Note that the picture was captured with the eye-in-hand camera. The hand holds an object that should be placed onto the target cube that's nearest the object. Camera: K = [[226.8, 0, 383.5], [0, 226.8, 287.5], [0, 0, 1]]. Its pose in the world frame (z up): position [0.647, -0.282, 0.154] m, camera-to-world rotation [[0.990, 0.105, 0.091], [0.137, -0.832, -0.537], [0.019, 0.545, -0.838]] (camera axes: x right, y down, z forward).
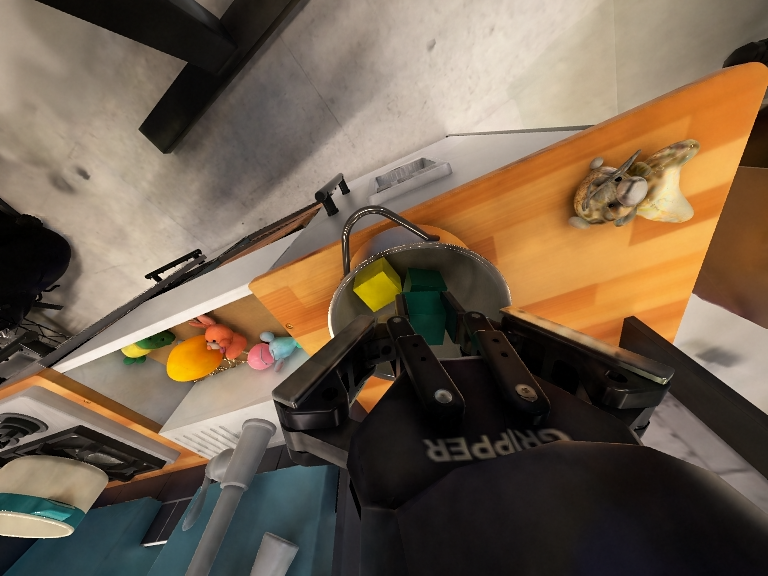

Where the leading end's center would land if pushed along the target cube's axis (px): (417, 303)
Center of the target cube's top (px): (425, 301)
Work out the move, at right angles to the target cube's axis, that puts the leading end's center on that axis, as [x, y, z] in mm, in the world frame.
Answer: [6.6, 3.1, 0.0]
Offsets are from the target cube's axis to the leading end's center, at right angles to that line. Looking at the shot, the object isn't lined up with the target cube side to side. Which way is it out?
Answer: Left
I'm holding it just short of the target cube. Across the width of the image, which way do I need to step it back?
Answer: To the right.
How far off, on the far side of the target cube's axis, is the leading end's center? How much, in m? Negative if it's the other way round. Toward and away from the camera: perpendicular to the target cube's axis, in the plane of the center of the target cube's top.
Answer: 0.000
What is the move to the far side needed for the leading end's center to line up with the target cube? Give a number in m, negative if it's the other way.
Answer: 0.000
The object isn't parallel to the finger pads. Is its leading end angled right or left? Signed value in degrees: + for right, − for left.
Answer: 0.9
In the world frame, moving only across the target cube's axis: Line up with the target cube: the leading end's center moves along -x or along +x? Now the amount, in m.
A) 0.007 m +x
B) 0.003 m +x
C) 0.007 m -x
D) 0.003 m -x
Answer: A
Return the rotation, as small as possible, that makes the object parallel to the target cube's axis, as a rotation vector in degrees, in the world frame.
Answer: [2, -1, 0]
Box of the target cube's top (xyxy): [404, 284, 448, 316]
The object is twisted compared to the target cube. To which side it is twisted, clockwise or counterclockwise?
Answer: Counterclockwise
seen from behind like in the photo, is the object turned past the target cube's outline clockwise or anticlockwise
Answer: anticlockwise
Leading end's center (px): (417, 306)
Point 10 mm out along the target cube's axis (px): (427, 308)
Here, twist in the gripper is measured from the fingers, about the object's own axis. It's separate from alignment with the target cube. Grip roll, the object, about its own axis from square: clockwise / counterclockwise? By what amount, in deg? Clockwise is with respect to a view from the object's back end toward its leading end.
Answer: 0.7 degrees clockwise
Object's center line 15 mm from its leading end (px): (421, 318)
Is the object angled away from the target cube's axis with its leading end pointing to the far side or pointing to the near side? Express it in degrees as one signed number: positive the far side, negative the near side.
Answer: 1.7
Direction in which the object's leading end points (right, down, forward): [-0.04, -0.51, 0.86]
